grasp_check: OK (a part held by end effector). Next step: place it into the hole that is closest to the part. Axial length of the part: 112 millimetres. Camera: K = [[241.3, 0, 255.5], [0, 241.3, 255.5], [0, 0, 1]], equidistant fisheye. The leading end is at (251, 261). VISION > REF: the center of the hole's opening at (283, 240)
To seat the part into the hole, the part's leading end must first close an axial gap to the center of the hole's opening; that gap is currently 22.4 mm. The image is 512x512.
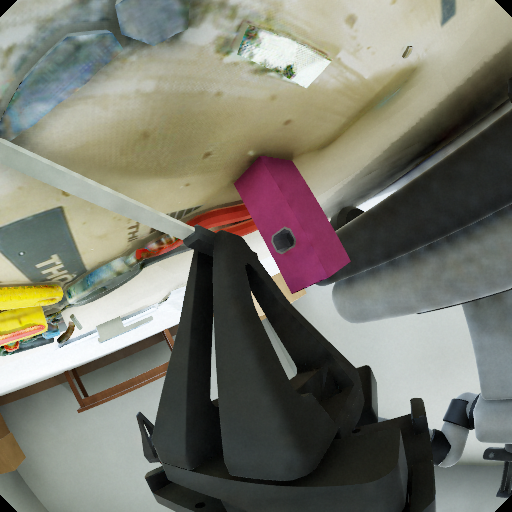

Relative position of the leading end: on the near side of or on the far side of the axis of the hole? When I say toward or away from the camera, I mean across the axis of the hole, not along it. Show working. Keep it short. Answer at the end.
Leading end at (251, 261), hole at (283, 240)
Gap along the axis ≈ 22.4 mm
Pushed straight in, it lands at (279, 251)
Its miss has a component of 6.5 px to the far side
Scale that way ≈ 1.52 px/mm
Offset = 6.5 / 1.52 = 4.3 mm
Answer: Far side
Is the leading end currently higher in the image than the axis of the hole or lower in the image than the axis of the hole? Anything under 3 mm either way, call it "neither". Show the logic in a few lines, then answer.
Leading end at (251, 261), hole at (283, 240)
Gap along the axis ≈ 22.4 mm
Pushed straight in, it lands at (279, 251)
Its miss has a component of 9.0 px toward the bottom of the picture
Scale that way ≈ 1.91 px/mm
Offset = 9.0 / 1.91 = 4.7 mm
Answer: Lower
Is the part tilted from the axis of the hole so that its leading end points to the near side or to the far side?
Far side
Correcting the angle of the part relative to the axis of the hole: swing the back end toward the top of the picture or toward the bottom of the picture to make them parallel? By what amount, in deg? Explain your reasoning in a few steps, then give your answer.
Leading end at (251, 261)
50 mm back along its center line: (160, 222)
If it were straight, that would be at (152, 296)
The difference has a component of 66.5 px toward the top of the picture
At about 3.08 px/mm, that's 66.5 / 3.08 = 21.6 mm
Its back end leans asin(21.6 / 50) = 26° that way, so its leading end points toward the bottom of the picture
Answer: Down, 26 degrees
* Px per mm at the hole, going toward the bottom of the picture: 1.9
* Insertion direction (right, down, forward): [0.65, -0.22, 0.73]
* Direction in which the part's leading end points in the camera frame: [0.57, 0.26, 0.78]
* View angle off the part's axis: 39 degrees
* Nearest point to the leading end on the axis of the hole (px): (254, 249)
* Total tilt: 29 degrees
